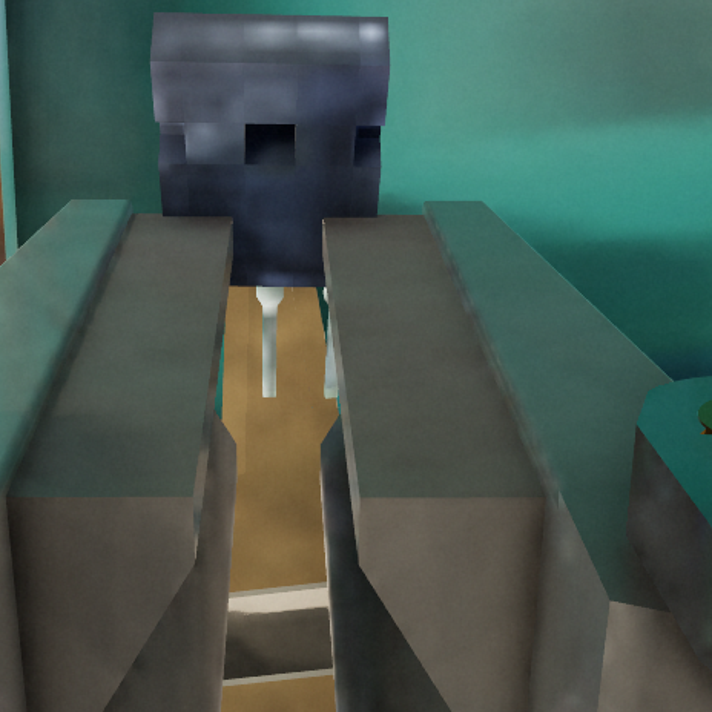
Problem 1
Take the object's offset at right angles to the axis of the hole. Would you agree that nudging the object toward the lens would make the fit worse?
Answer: No

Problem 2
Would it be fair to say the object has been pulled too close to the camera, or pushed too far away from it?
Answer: pushed

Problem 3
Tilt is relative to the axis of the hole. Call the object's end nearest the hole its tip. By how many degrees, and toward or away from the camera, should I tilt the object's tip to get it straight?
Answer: 4 degrees, toward the camera.

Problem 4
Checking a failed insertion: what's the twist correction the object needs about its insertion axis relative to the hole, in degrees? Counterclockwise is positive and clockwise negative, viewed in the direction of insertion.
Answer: 4°

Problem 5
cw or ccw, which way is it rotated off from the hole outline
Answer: cw

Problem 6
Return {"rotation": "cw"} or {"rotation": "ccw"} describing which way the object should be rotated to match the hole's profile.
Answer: {"rotation": "ccw"}

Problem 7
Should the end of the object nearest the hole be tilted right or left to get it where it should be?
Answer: right

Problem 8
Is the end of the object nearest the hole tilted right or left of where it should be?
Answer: left

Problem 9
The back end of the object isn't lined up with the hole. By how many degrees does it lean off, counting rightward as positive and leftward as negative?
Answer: +7°
